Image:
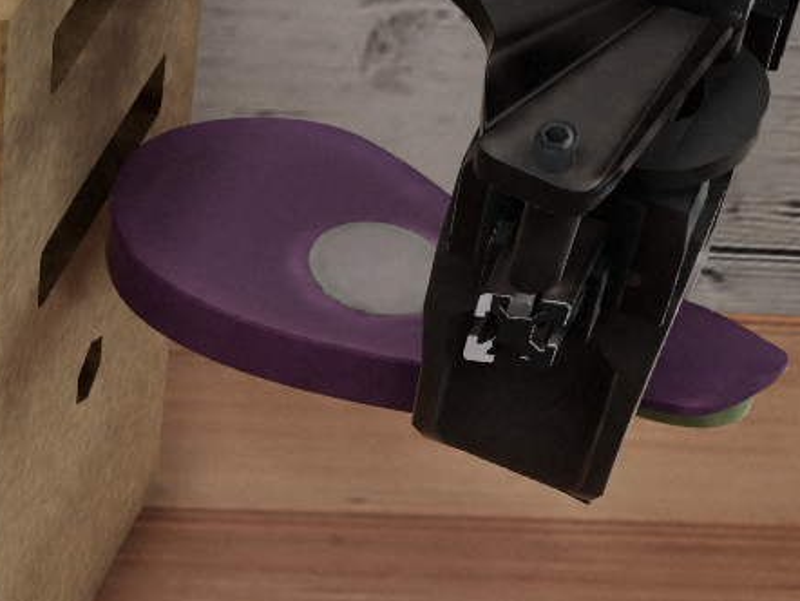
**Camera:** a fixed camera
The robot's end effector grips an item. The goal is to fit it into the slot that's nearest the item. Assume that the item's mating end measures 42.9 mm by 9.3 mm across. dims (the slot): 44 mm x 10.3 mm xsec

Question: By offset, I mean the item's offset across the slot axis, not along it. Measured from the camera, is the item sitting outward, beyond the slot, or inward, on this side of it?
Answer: Outward
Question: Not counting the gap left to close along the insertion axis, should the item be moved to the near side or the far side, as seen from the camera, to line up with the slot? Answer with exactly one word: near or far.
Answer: near
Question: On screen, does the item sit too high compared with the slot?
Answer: No
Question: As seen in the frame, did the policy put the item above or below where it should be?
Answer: Below
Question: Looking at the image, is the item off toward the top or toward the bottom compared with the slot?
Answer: It's off toward the bottom of the image.
